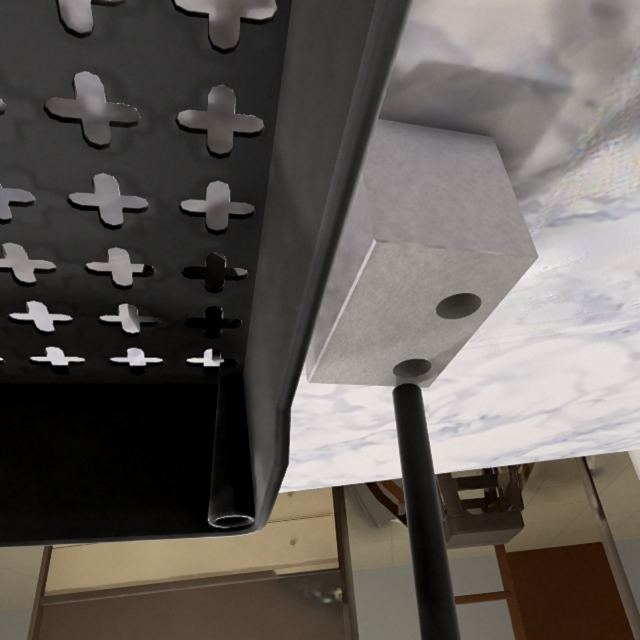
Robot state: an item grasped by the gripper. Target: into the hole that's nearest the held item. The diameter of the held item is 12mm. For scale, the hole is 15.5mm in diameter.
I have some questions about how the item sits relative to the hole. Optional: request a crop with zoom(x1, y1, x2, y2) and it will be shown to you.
zoom(280, 330, 470, 520)
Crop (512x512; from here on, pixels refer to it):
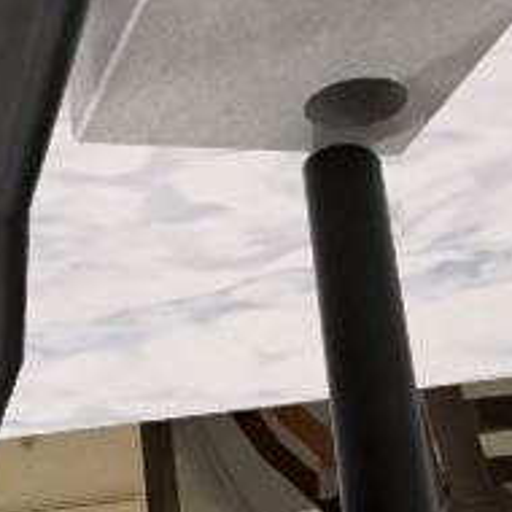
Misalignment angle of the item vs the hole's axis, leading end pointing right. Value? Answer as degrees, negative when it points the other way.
2
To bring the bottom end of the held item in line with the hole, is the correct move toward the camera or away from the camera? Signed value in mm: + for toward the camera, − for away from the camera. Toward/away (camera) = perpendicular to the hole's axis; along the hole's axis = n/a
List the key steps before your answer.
Leading end at (340, 163), hole at (355, 103)
Gap along the axis ≈ 4.2 mm
Pushed straight in, it lands at (336, 139)
Its miss has a component of 31.7 px away from the camera
Scale that way ≈ 3.03 px/mm
Offset = 31.7 / 3.03 = 10.5 mm
=> 10.5
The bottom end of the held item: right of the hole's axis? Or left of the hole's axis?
left
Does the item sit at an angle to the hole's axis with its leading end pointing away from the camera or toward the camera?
away
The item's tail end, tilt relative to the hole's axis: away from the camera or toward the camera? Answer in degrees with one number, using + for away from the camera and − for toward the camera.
-7
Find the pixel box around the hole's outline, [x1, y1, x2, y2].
[303, 77, 408, 128]
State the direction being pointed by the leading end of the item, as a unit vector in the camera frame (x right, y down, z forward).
[-0.02, -0.76, 0.65]
